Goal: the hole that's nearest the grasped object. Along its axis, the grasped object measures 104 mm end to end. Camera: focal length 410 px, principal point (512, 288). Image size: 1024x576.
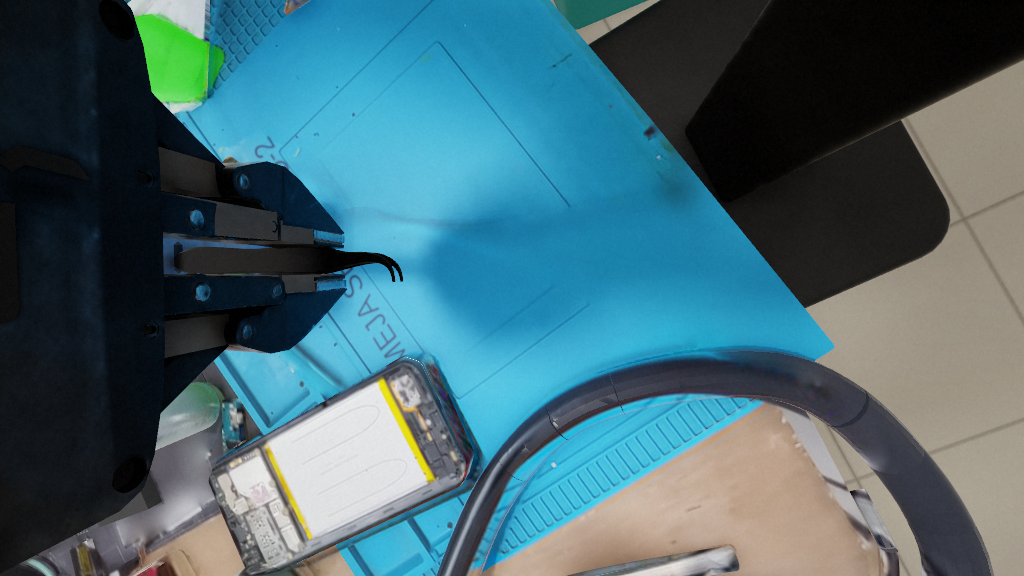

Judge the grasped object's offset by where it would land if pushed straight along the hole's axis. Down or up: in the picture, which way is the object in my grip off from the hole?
down
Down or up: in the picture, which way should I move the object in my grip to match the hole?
up
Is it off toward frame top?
No
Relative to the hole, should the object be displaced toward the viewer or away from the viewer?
Away from the viewer
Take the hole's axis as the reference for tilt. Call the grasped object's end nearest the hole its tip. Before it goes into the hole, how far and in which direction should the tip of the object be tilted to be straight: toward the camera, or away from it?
4° toward the camera
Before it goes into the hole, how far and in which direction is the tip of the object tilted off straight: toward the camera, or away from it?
4° away from the camera
